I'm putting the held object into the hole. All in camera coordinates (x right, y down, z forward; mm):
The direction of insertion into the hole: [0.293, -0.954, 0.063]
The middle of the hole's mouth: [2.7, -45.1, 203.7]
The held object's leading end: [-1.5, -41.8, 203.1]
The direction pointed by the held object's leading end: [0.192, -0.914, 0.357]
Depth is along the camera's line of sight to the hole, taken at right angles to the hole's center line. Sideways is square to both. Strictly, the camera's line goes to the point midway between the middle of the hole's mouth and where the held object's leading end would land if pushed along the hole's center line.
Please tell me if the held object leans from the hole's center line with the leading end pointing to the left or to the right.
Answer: Left
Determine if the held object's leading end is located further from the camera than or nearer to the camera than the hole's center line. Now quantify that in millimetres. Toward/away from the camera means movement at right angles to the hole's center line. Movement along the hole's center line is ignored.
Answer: Nearer, 0.1 mm
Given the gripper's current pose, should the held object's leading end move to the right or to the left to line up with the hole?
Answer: Right
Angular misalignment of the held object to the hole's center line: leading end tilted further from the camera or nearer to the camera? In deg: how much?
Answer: Further, 18 degrees
